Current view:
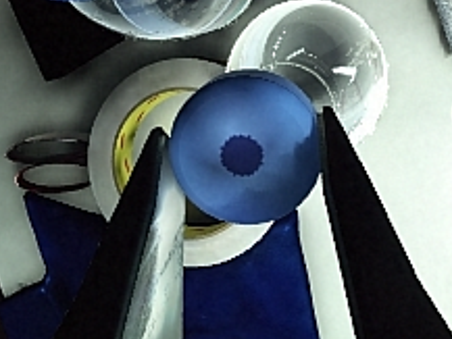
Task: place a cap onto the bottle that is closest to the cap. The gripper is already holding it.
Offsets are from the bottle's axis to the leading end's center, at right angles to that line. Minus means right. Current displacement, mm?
4 mm

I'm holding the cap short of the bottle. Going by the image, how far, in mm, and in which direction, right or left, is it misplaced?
4 mm, left
